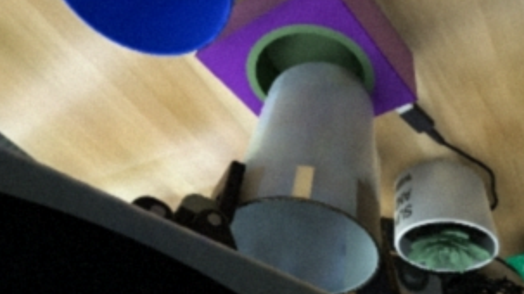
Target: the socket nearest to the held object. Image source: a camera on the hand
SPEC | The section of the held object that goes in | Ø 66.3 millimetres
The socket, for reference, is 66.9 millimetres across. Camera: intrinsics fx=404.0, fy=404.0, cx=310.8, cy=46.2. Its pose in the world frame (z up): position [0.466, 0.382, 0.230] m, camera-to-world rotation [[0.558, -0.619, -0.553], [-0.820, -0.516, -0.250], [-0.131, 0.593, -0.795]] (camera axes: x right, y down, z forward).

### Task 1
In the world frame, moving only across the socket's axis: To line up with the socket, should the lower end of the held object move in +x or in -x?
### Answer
+x

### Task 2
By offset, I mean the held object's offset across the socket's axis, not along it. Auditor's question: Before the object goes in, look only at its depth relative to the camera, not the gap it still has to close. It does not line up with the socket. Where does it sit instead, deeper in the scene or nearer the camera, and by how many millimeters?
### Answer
Deeper in the scene, 15.4 mm

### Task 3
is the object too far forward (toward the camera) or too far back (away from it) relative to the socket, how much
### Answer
too far back, 15.4 mm

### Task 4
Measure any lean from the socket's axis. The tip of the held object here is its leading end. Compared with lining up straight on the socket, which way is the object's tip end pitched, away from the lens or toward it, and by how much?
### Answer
Away from the lens, 5°

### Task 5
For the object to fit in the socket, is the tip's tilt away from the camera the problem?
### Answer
Yes

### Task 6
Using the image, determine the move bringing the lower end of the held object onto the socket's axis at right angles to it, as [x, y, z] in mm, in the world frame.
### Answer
[9.4, 15.5, 0.0]

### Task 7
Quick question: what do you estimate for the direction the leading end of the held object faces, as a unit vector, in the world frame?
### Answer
[-0.08, -0.04, -1.00]

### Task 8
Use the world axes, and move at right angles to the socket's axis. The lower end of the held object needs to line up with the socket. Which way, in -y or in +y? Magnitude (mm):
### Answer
+y, 15.5 mm
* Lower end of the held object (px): x=320, y=102
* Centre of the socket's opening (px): x=309, y=78
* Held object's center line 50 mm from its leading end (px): x=310, y=164
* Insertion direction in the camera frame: [0.13, -0.59, 0.79]
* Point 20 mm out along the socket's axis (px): x=304, y=101
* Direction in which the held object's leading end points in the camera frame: [0.12, -0.52, 0.85]
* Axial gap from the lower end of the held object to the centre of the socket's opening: 3.3 mm
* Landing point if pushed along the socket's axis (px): x=321, y=99
